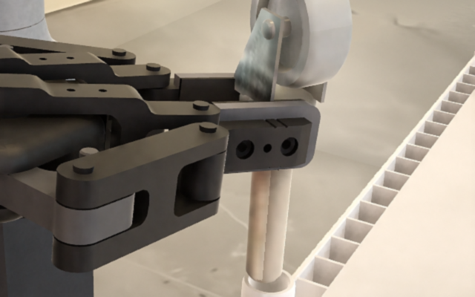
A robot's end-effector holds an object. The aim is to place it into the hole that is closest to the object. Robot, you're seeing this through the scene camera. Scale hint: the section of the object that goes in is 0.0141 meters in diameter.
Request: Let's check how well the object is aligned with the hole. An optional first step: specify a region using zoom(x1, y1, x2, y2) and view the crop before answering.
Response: zoom(170, 127, 340, 297)
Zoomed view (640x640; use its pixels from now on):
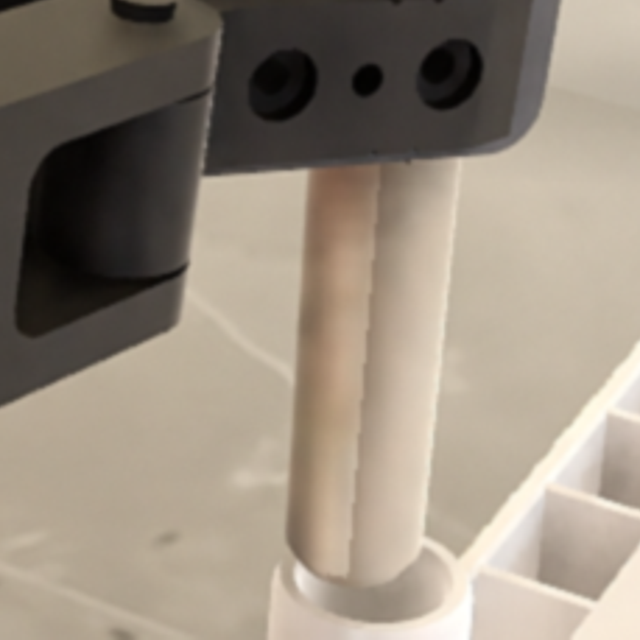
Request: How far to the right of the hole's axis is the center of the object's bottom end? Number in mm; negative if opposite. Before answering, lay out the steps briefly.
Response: Lower end at [349, 559], hole at [373, 576]
Gap along the axis ≈ 3.1 mm
Pushed straight in, it lands at [347, 585]
Its miss has a component of 25.9 px to the left
Scale that way ≈ 10.01 px/mm
Offset = 25.9 / 10.01 = 2.6 mm
Answer: -2.6
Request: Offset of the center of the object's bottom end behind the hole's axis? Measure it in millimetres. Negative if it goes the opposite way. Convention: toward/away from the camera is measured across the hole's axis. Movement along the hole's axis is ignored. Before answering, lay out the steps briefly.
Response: Lower end at [349, 559], hole at [373, 576]
Gap along the axis ≈ 3.1 mm
Pushed straight in, it lands at [347, 585]
Its miss has a component of 11.2 px toward the viewer
Scale that way ≈ 5.73 px/mm
Offset = 11.2 / 5.73 = 2.0 mm
Answer: -2.0
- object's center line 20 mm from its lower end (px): [364, 385]
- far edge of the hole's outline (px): [377, 533]
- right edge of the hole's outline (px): [450, 583]
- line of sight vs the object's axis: 56°
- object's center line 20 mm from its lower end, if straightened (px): [363, 386]
